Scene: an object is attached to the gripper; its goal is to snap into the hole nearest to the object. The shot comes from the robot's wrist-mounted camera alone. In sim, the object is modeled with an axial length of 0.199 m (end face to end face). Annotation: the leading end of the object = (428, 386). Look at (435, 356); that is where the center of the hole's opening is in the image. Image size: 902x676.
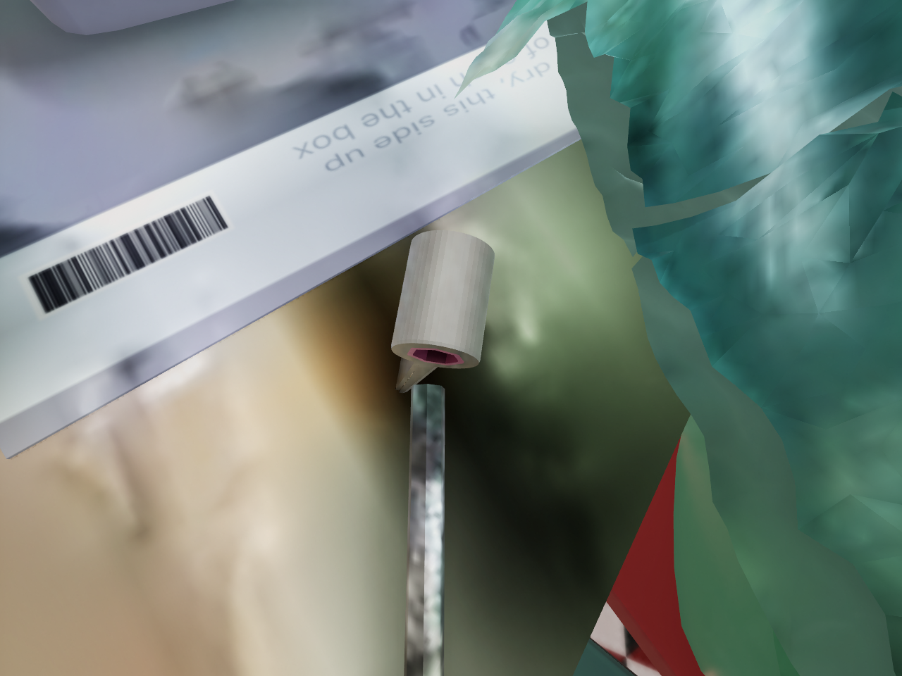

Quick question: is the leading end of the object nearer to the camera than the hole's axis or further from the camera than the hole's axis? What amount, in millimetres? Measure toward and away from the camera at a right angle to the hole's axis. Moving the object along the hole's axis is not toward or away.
4.3 mm further
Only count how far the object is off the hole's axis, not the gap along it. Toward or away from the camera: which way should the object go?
Toward the camera
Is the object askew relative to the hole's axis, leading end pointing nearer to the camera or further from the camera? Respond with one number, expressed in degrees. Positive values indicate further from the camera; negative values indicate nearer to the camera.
0
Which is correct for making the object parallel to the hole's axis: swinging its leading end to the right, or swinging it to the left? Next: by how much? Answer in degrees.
8 degrees right
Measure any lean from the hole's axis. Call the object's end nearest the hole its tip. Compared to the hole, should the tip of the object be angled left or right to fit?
Right.
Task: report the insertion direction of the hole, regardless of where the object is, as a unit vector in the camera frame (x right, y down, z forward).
[0.15, -0.95, 0.28]
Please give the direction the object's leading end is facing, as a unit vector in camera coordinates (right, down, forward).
[0.01, -0.96, 0.27]
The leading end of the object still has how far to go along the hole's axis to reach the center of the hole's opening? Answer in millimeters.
5.0 mm
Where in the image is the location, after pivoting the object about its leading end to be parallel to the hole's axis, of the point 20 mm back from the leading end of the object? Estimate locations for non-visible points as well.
(409, 496)
